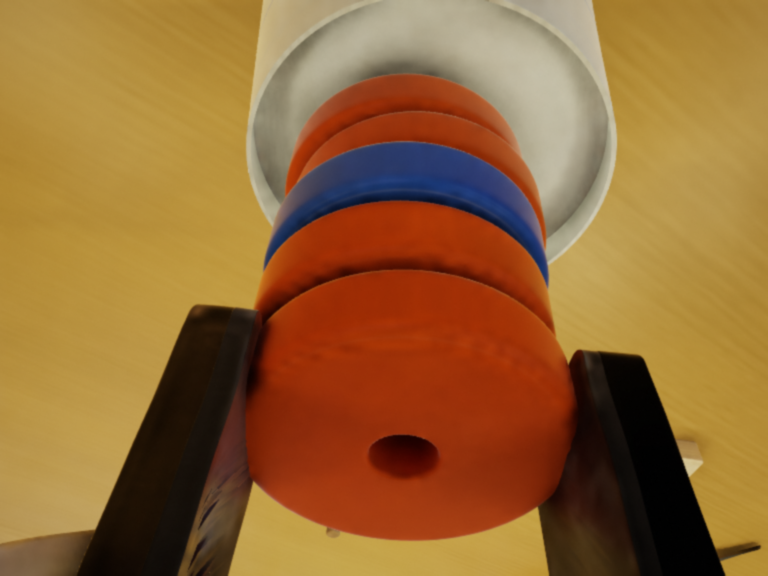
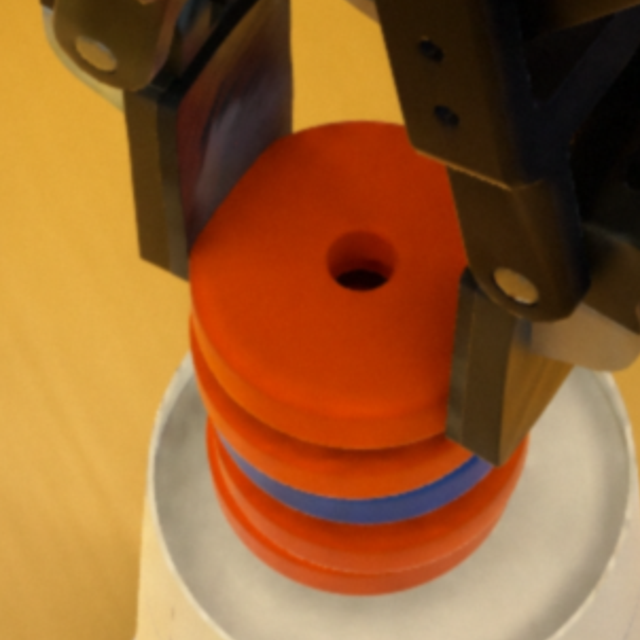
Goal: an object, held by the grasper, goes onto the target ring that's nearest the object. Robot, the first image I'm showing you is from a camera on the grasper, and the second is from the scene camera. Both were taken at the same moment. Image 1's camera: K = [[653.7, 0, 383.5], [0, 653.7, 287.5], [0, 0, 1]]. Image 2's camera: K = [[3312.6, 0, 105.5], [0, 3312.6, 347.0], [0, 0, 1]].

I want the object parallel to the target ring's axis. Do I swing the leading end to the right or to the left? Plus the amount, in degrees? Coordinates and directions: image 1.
0°
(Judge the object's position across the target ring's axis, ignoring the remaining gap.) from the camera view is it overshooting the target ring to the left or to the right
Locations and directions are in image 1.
to the right
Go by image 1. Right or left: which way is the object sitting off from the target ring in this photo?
right
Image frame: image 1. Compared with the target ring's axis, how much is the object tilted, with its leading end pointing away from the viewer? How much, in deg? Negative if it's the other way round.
4
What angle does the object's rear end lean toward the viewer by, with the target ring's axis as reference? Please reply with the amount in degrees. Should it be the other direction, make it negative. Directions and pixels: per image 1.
4
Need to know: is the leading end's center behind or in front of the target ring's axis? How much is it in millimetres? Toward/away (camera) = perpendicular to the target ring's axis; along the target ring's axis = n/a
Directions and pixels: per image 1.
0 mm
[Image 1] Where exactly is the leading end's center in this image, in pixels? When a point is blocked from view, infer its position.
[405, 386]
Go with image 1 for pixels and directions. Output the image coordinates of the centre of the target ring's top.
[400, 368]
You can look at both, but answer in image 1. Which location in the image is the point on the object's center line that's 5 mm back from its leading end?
[404, 421]
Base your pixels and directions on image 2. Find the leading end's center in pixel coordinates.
[360, 304]
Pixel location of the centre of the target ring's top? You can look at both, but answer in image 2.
[355, 315]
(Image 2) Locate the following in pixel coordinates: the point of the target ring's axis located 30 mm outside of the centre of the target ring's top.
[347, 190]
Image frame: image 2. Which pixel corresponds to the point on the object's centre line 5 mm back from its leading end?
[361, 282]
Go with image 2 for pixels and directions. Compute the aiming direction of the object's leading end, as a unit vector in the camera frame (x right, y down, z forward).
[0.06, 0.48, 0.87]
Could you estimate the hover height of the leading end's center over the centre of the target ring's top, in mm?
3
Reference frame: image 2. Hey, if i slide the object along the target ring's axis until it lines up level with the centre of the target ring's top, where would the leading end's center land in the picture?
[361, 315]
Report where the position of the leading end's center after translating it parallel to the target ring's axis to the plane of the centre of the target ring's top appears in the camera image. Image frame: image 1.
[405, 367]
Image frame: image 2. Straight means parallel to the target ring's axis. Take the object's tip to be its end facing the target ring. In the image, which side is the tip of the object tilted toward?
Left
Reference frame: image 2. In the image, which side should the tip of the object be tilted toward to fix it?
Right
